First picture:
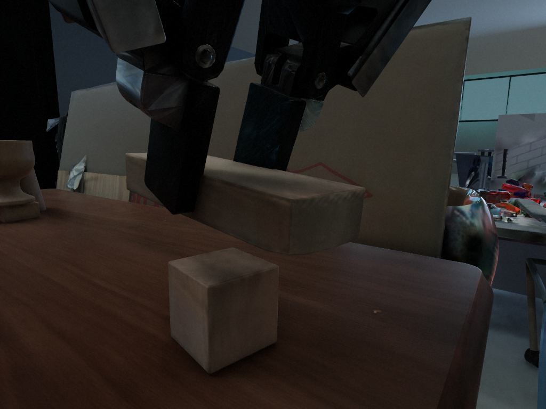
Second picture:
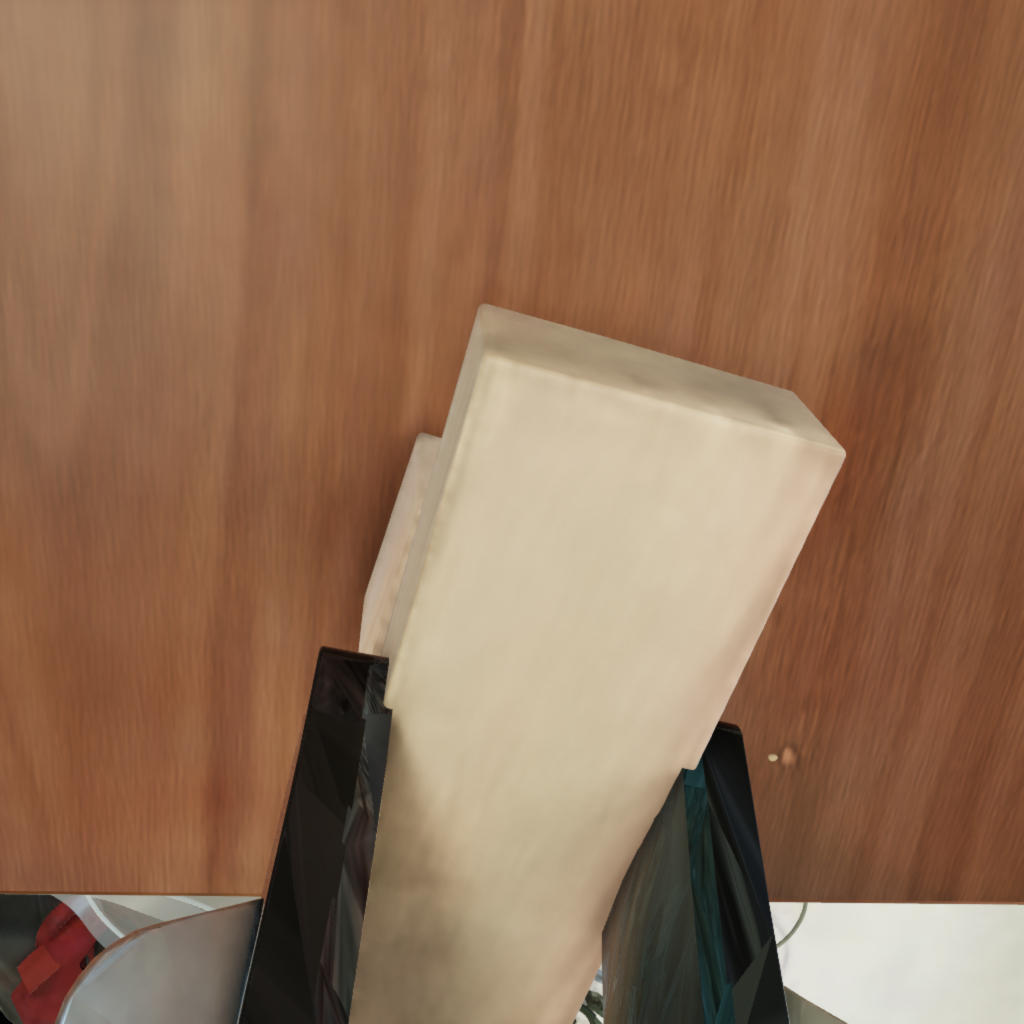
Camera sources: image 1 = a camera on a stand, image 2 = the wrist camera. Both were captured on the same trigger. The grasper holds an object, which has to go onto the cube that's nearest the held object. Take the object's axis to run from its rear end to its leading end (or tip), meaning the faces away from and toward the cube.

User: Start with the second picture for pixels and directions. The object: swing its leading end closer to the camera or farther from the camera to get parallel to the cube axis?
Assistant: Farther
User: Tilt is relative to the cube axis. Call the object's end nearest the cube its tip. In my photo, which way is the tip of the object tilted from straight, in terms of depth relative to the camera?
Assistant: Toward the camera
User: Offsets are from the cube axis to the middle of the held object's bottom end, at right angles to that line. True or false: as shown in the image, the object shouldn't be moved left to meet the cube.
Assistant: True
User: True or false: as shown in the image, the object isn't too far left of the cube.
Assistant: False
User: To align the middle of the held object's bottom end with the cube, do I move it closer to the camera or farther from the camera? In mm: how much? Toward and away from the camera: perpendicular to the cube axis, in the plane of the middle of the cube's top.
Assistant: 0 mm
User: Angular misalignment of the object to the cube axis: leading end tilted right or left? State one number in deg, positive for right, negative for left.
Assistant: 3
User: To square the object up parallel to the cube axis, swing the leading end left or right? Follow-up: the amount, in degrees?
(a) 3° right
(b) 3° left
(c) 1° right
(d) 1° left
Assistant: b
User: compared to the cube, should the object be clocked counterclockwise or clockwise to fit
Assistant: clockwise
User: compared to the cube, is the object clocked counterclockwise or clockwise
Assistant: counterclockwise
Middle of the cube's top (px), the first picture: x=222, y=263
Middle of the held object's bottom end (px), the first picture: x=221, y=210
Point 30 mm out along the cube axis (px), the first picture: x=221, y=177
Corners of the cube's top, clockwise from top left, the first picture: x=166, y=260, x=233, y=246, x=281, y=265, x=207, y=287
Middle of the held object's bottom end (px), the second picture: x=499, y=734
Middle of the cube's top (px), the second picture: x=492, y=641
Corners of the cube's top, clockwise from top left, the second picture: x=417, y=505, x=641, y=570, x=558, y=760, x=347, y=709
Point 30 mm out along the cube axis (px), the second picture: x=514, y=797
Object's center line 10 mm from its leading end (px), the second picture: x=503, y=801
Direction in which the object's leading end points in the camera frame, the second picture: [-0.05, -0.46, 0.89]
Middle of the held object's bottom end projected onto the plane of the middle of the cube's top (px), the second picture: x=487, y=644
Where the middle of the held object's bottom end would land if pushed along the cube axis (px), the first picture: x=222, y=263
